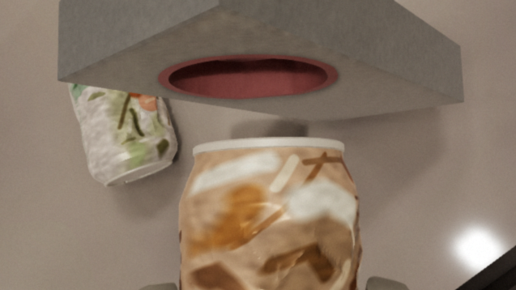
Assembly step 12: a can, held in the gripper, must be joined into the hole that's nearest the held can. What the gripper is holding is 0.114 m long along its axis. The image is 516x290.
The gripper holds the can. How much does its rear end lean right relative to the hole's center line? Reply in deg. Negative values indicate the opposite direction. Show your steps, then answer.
Leading end at (268, 146)
30 mm back along its center line: (270, 229)
If it were straight, that would be at (270, 229)
The difference has a component of 0.2 px right
At about 2.77 px/mm, that's 0.2 / 2.77 = 0.1 mm
Its rear end leans asin(0.1 / 30) = 0° that way
Answer: 0

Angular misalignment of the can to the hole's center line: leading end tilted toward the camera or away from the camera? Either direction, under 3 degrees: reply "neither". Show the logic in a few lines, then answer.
If it were straight, the can would be seen about 85° from end-on
It's seen about 84° from end-on
Its rear end leans 85 - 84 = 1° toward the camera, so its leading end points away from the camera
Answer: neither

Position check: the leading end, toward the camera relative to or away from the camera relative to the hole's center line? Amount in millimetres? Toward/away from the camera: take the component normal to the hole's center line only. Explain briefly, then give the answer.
Leading end at (268, 146), hole at (248, 81)
Gap along the axis ≈ 28.7 mm
Pushed straight in, it lands at (266, 70)
Its miss has a component of 10.4 px toward the camera
Scale that way ≈ 0.65 px/mm
Offset = 10.4 / 0.65 = 16.0 mm
Answer: 16.0 mm toward
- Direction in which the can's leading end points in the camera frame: [-0.03, -0.99, 0.11]
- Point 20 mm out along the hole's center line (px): (250, 129)
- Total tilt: 1 degree
